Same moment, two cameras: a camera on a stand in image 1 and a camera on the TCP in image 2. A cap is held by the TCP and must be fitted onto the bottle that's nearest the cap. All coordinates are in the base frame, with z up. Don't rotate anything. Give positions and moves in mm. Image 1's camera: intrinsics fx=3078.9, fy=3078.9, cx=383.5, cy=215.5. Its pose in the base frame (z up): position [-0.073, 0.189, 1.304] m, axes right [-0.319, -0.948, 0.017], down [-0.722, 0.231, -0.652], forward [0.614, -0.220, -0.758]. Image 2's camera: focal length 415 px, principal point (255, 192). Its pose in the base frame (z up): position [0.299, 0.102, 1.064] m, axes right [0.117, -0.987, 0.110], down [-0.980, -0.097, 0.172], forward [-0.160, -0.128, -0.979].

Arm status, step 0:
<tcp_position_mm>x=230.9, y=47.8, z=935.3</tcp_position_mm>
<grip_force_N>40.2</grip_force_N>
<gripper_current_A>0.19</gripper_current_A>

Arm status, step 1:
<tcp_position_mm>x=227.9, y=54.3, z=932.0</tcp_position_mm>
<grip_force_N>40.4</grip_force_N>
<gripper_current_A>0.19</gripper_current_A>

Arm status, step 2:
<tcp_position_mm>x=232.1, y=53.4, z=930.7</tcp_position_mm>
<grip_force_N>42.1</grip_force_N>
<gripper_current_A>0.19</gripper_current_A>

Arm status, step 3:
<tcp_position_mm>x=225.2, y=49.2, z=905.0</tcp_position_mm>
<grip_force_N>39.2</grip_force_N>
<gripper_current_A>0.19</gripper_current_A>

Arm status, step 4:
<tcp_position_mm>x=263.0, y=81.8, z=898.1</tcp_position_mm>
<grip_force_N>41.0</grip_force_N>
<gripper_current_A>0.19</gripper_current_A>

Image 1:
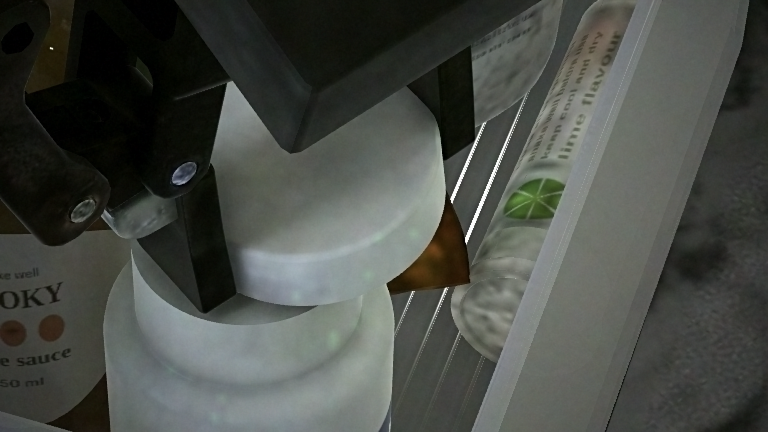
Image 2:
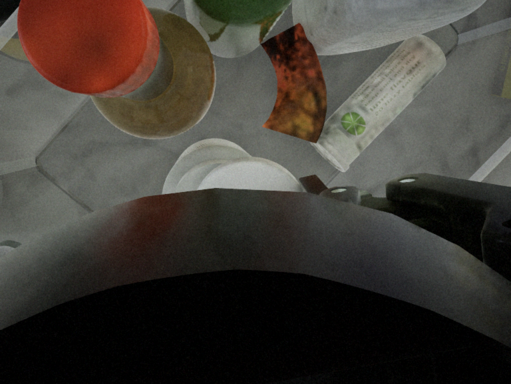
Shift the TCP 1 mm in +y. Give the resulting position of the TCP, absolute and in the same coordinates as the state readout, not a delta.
x=263.0, y=82.8, z=898.1
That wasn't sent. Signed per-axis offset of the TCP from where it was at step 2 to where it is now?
x=30.9, y=28.4, z=-32.6
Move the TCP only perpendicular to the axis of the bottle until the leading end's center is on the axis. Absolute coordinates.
x=261.7, y=94.0, z=898.1
